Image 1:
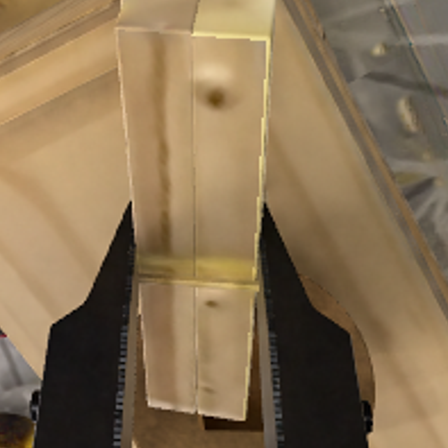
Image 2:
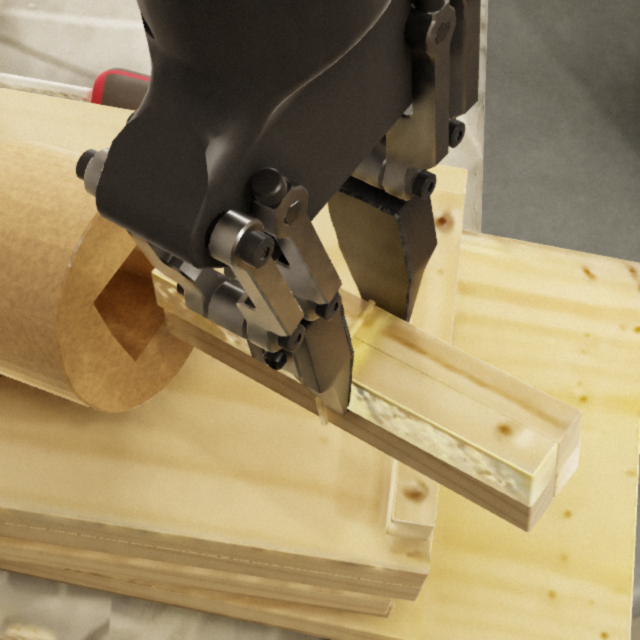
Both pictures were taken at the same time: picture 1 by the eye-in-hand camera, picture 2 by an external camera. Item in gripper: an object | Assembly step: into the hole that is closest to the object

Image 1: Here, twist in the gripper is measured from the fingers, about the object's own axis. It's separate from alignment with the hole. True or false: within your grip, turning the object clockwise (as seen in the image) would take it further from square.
True
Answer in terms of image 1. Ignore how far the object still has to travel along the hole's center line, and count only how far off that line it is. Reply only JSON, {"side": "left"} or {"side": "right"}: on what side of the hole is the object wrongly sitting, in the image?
{"side": "left"}
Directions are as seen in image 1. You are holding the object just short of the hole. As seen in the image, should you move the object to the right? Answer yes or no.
Yes
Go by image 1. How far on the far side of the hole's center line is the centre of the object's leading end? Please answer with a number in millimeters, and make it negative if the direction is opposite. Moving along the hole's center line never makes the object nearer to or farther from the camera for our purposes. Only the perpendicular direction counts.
1.7
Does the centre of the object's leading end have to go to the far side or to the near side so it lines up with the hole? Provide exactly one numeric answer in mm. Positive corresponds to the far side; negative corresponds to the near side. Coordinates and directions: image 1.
-1.7
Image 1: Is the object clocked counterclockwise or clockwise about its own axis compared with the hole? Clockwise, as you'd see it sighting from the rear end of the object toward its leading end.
Clockwise
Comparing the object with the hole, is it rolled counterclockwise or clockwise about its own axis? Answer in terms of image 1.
Clockwise
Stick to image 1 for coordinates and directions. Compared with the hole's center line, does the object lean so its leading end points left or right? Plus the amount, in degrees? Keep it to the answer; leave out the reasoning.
6.7° left
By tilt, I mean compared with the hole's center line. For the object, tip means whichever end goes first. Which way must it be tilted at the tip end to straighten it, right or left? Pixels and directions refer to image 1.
right
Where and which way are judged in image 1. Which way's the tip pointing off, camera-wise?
Toward the camera.
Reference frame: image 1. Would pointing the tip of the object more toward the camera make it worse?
Yes
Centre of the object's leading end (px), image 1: (198, 365)
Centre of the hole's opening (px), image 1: (243, 374)
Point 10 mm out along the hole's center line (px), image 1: (241, 361)
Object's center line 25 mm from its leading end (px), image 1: (197, 308)
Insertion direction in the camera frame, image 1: [0.16, 0.60, 0.78]
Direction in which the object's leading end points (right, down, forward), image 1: [0.06, 0.75, 0.66]
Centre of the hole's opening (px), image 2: (141, 296)
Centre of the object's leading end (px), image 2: (185, 272)
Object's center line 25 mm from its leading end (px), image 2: (261, 313)
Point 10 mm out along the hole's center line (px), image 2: (170, 305)
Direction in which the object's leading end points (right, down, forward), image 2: [-0.81, -0.43, 0.40]
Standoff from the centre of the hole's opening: 7.6 mm
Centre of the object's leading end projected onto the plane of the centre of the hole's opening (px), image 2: (163, 265)
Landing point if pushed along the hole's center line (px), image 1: (200, 375)
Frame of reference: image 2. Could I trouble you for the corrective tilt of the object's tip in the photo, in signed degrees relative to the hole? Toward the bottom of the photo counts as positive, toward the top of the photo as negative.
+9.7°
